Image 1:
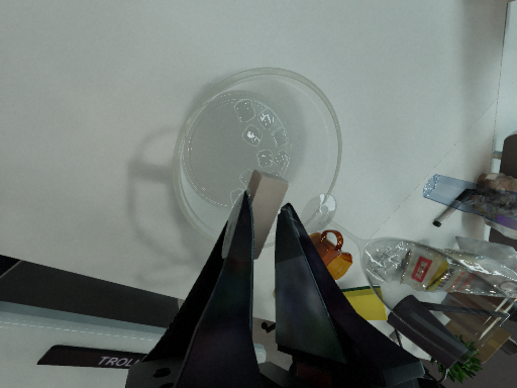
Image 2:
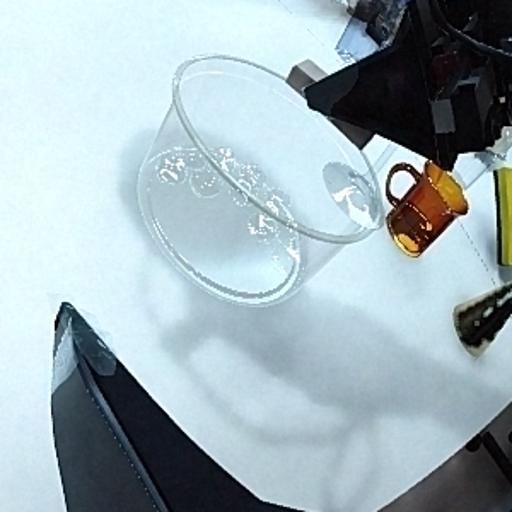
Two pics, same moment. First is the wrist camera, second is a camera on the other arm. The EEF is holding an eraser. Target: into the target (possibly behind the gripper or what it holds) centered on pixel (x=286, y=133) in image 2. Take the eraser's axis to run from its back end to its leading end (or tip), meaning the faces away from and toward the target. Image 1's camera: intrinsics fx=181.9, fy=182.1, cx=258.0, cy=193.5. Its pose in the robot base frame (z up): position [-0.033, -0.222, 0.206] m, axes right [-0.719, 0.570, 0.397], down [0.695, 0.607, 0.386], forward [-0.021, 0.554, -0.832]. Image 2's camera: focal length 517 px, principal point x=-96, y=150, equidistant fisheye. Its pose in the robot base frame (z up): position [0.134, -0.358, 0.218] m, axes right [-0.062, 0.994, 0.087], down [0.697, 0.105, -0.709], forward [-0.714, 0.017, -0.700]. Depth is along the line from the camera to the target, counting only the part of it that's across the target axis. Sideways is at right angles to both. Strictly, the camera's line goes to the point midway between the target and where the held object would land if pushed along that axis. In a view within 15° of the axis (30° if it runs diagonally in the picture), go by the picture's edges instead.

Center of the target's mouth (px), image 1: x=272, y=176
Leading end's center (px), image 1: x=253, y=213
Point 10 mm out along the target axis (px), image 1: x=278, y=179
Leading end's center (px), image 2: x=329, y=110
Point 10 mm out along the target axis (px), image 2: x=295, y=120
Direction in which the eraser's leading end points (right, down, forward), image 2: [-0.02, 0.70, 0.72]
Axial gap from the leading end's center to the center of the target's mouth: 40.6 mm
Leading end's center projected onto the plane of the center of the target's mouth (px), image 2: x=288, y=169
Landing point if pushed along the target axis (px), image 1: x=234, y=188

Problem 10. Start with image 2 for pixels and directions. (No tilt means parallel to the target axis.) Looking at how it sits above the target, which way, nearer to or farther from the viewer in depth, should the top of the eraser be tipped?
Away from the viewer

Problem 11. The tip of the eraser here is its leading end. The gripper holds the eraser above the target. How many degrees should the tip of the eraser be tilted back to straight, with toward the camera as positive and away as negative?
+3.9°

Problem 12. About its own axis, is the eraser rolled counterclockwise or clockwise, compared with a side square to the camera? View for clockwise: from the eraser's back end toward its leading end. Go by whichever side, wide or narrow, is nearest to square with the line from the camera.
Clockwise

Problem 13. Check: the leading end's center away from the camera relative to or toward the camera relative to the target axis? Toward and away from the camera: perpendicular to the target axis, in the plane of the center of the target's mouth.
Toward

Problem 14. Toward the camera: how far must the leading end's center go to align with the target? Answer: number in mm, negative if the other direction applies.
-31.5

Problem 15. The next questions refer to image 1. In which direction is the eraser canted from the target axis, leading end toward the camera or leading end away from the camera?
Away

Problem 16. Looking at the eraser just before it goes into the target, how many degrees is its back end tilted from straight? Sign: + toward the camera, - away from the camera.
+3.9°
